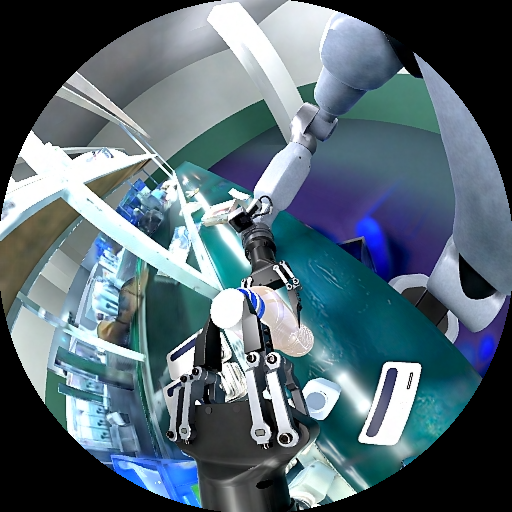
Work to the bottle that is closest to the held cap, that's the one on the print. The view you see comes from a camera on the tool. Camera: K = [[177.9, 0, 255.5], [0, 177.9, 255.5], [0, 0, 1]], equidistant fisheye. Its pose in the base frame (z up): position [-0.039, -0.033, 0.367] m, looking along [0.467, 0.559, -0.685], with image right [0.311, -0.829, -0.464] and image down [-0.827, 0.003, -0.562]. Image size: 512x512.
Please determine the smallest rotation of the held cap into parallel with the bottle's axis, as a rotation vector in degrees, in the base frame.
[-2, 4, 0]
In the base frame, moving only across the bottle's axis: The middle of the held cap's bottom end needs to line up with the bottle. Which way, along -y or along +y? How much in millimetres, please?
+y, 4.3 mm
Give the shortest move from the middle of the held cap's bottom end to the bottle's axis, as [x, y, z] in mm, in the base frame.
[11.6, 4.3, 0.0]
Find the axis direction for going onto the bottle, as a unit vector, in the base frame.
[0.00, 0.00, -1.00]
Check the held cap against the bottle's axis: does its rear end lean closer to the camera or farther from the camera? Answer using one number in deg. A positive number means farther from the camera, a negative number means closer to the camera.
-3
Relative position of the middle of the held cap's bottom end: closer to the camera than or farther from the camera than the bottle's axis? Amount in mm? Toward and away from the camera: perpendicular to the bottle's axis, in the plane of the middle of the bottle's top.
Closer, 7.3 mm
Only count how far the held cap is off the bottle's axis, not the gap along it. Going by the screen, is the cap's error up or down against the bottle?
The error is down on the screen.
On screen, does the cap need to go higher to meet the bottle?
Yes
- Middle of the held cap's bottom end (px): (235, 312)
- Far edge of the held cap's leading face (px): (223, 303)
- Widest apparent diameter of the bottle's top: 31 px
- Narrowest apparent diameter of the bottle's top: 23 px
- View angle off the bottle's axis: 41 degrees
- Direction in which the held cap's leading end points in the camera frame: [0.45, 0.51, 0.73]
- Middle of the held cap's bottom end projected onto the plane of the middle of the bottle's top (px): (236, 312)
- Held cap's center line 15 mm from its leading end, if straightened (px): (226, 306)
